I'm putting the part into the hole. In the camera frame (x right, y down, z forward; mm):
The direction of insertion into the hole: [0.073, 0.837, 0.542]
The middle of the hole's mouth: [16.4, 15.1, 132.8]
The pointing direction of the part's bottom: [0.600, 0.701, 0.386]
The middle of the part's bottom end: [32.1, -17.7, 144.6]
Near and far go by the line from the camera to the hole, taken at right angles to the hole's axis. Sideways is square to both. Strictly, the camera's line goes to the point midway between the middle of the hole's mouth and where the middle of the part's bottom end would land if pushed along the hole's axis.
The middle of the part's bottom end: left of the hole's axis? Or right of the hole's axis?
Right
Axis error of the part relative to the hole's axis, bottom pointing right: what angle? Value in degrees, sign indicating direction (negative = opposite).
+33
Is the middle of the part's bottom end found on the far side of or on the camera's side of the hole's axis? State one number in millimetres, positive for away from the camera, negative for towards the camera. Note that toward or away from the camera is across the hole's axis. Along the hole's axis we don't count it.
+30.1
